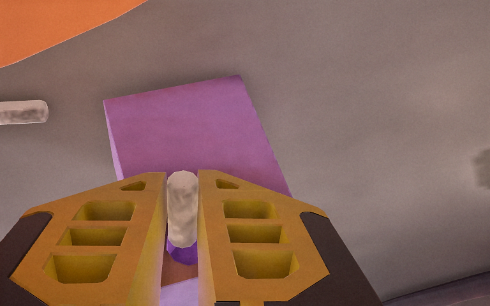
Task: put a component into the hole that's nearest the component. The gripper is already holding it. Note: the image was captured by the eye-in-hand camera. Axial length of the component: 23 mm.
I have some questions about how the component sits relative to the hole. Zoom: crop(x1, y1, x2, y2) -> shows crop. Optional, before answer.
crop(120, 150, 240, 270)
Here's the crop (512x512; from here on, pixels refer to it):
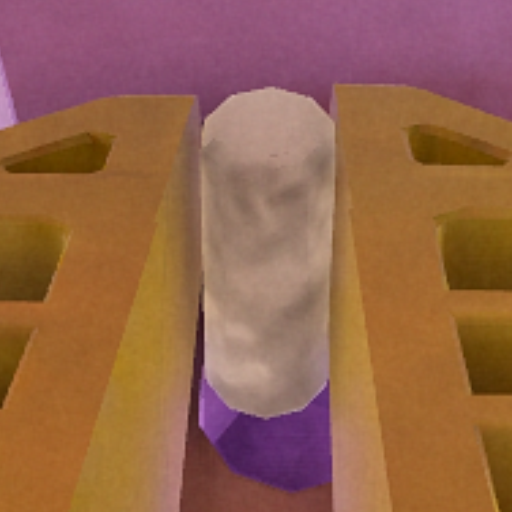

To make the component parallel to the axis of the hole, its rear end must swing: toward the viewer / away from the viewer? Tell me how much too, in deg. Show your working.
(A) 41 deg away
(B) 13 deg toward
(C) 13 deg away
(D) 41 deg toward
If it were straight, the component would be seen about 25° from end-on
It's seen about 38° from end-on
Its rear end leans 38 - 25 = 13° away from the viewer, so its leading end points toward the viewer
Answer: B

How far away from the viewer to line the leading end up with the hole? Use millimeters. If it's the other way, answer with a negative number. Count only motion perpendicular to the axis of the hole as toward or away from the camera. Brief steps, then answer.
Leading end at x=268, y=377, hole at x=295, y=398
Gap along the axis ≈ 2.2 mm
Pushed straight in, it lands at x=267, y=392
Its miss has a component of 5.6 px away from the viewer
Scale that way ≈ 14.39 px/mm
Offset = 5.6 / 14.39 = 0.4 mm
Answer: -0.4

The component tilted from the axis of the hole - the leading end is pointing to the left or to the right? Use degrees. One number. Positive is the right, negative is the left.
1

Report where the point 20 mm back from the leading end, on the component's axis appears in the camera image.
x=269, y=161

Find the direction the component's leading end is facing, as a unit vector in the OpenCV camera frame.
[-0.08, 0.72, 0.69]

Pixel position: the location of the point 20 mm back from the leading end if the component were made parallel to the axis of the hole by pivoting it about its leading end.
x=271, y=224
